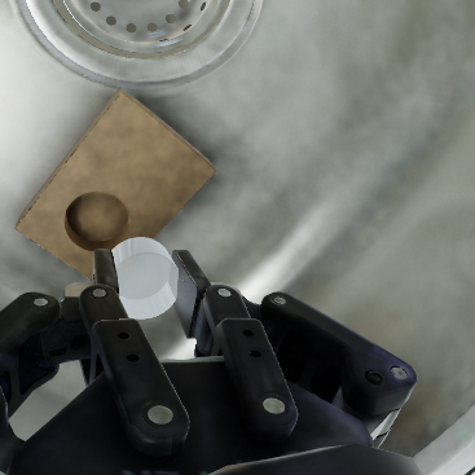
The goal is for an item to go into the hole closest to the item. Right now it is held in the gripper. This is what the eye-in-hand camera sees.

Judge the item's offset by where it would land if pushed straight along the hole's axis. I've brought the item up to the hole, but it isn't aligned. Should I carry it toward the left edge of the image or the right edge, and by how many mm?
The left edge, 16.8 mm
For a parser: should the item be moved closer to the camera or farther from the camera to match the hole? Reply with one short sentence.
It should be moved closer to the camera.
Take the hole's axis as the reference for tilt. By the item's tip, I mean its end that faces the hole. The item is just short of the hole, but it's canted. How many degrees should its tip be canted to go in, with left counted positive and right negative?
-5°
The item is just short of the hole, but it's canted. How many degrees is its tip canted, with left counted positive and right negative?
+5°
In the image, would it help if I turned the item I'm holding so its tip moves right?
Yes
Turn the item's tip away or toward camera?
toward
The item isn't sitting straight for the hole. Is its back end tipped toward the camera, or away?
Toward
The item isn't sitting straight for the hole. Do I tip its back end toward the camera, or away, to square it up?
Away
